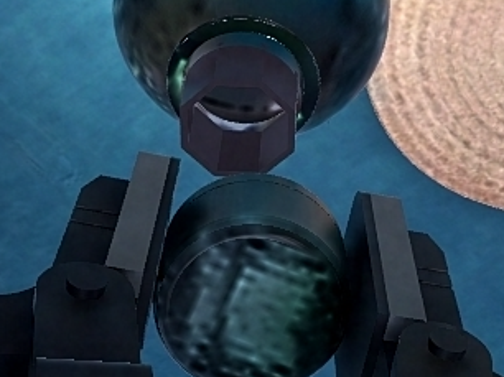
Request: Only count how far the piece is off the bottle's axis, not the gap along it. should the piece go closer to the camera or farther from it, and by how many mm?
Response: farther from the camera, 6 mm
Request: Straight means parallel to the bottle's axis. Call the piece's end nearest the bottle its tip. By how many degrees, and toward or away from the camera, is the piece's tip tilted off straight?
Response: 13 degrees, away from the camera.
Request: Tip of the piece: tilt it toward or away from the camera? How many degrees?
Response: Toward, 13°
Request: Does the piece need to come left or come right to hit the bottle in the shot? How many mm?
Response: Left, 5 mm
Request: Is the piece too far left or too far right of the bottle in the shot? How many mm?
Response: Right, 5 mm
